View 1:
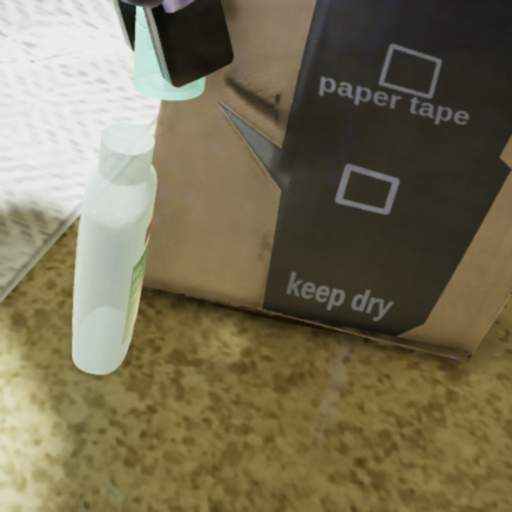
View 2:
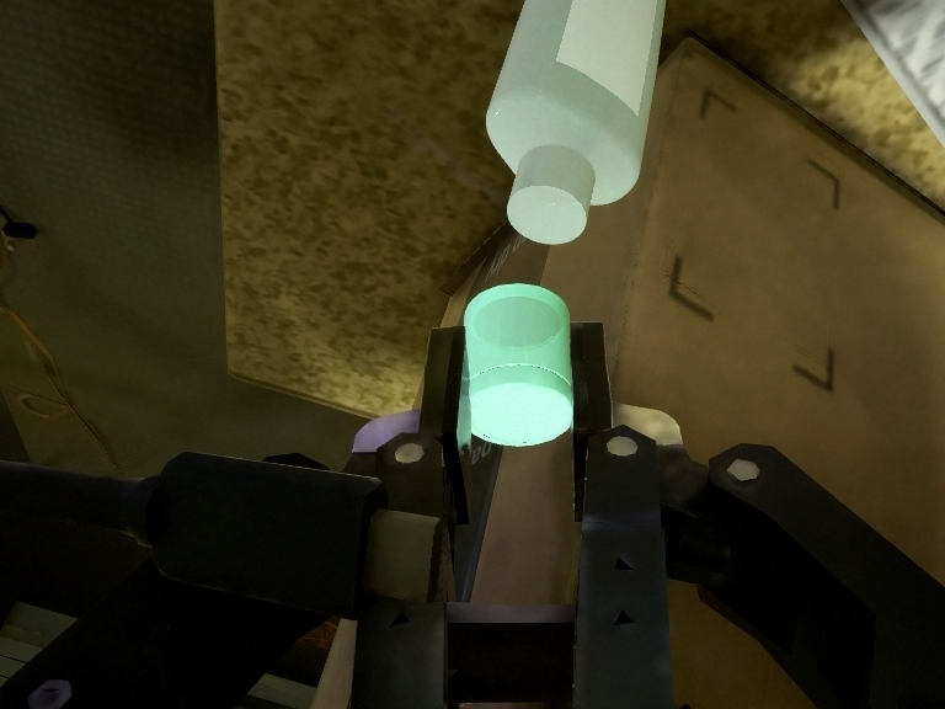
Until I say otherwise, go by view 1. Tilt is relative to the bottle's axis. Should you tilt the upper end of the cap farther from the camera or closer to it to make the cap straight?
closer
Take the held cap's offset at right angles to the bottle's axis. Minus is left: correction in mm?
-11 mm
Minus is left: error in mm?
11 mm
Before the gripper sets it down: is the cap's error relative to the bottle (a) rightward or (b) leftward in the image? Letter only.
a
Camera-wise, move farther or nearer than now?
Nearer
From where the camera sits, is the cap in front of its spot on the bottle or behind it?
behind
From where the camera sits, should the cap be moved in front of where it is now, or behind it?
in front
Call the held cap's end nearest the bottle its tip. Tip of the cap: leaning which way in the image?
Right
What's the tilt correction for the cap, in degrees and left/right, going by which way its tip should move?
5° left
